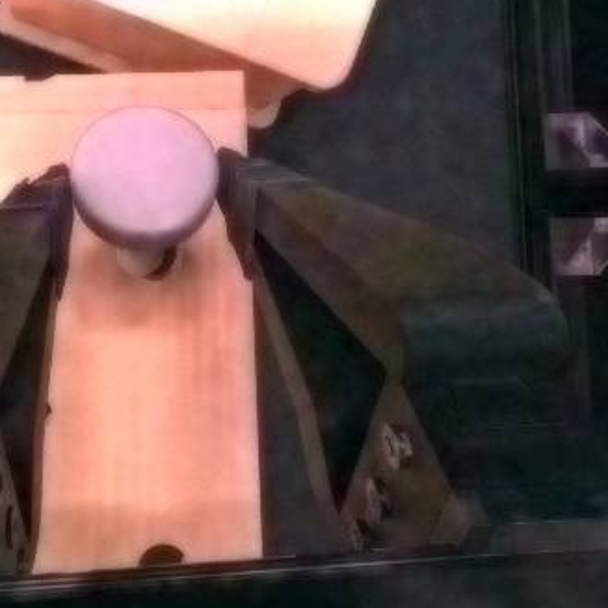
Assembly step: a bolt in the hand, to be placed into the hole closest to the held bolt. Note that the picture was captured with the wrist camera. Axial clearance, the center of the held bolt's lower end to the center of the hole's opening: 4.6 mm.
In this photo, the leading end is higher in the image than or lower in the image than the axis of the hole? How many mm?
higher, 0.2 mm
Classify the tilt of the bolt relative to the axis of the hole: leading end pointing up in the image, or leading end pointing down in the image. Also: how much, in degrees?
down, 26 degrees
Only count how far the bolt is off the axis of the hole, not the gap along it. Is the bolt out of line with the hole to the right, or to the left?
left
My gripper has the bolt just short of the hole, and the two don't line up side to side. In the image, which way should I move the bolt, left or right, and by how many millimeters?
Right, 5.0 mm
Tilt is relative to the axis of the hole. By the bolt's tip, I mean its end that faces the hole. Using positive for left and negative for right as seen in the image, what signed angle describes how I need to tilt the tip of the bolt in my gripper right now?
2°
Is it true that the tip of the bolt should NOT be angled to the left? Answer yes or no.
no
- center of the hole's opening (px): [155, 253]
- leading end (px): [140, 254]
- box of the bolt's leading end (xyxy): [117, 233, 163, 276]
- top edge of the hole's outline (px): [155, 226]
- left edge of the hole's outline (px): [128, 253]
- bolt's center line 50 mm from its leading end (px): [143, 176]
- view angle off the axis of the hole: 7 degrees
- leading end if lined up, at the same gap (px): [156, 254]
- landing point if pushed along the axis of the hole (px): [139, 252]
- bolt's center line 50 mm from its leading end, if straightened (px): [154, 274]
